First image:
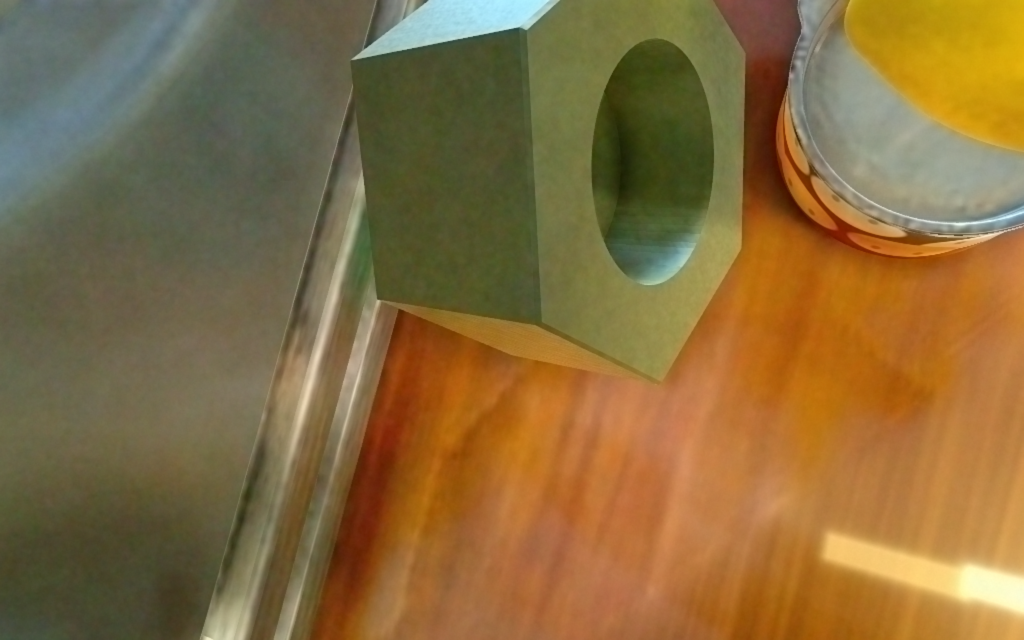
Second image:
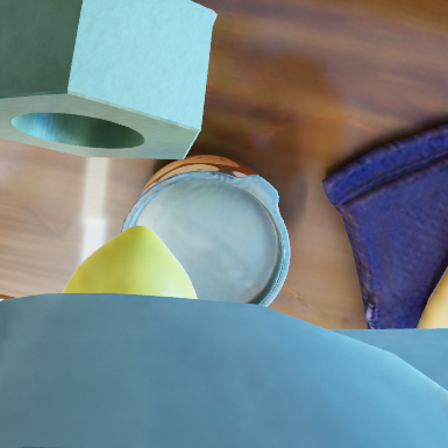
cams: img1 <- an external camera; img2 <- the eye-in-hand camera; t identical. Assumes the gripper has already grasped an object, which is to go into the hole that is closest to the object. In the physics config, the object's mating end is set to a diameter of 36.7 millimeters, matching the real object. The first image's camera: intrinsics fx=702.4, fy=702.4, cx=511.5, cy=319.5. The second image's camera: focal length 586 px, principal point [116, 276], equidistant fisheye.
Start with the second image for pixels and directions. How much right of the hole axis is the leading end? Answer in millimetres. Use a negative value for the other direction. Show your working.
Leading end at [141, 225], hole at [78, 132]
Gap along the axis ≈ 23.9 mm
Pushed straight in, it lands at [152, 141]
Its miss has a component of 75.1 px right
Scale that way ≈ 3.56 px/mm
Offset = 75.1 / 3.56 = 21.1 mm
Final answer: 21.1
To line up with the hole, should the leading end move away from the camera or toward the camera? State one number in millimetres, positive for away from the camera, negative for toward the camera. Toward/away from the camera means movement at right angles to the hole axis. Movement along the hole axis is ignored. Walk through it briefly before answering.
The second image: leading end at [141, 225], hole at [78, 132]
The first image: leading end at [846, 23], hole at [660, 165]
Let g be the gap along the axis, d the offset away from the second image's camera, and s the offset to the right in the second image
s ≈ 21.1 mm
In the second image it looks 22.7 mm out along the axis: 0.97 g + 0.23 d - 0.01 s = 22.7
In the first image it looks -19.0 mm across the axis (down is positive): 0.48 d - 0.88 s = -19.0
Solving: g = 23.8 mm, d = -0.9 mm
Final answer: 0.9
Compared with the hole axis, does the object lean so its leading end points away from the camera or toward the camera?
Away
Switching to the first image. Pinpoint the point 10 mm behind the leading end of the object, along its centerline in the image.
[926, 8]
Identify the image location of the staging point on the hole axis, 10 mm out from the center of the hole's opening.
[719, 164]
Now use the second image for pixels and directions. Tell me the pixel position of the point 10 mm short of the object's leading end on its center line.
[136, 261]
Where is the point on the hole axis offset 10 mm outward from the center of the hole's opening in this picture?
[73, 166]
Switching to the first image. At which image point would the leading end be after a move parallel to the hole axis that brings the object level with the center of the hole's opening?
[690, 45]
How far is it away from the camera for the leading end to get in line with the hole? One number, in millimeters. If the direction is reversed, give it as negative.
-10.8
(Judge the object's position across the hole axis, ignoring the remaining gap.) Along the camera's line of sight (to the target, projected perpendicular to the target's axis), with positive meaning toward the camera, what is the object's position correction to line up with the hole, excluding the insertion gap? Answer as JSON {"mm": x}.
{"mm": 10.8}
